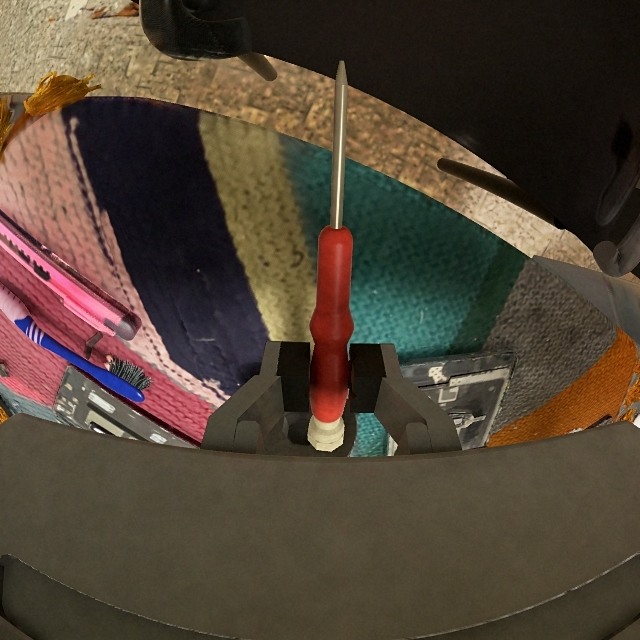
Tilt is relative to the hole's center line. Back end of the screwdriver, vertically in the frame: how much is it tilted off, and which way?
20°, up
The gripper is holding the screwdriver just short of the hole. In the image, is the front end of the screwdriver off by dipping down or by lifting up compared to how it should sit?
down
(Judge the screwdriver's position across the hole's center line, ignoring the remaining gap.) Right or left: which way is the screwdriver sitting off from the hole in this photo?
right
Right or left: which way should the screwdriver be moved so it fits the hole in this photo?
left
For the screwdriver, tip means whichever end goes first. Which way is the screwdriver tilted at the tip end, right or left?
Left
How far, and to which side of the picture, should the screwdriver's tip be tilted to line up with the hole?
2° to the right
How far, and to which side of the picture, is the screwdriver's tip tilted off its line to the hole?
2° to the left
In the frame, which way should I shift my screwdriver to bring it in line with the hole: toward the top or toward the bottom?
top
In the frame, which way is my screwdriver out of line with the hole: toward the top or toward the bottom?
bottom
